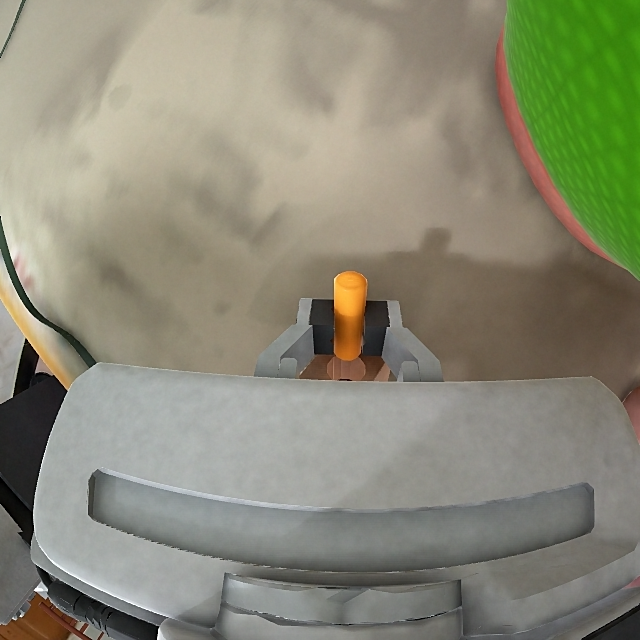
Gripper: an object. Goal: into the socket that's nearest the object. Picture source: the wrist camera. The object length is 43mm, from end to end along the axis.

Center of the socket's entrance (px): [346, 368]
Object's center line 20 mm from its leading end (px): [348, 322]
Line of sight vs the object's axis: 38.5°
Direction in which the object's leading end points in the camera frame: [0.03, 0.69, 0.72]
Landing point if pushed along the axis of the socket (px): [347, 354]
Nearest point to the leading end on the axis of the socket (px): [346, 366]
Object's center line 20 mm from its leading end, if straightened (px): [349, 321]

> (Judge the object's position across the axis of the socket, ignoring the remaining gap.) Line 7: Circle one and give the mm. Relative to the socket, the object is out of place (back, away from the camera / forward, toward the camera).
Back, away from the camera, 8.6 mm

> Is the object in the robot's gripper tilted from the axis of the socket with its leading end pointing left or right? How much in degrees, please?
0.3° right
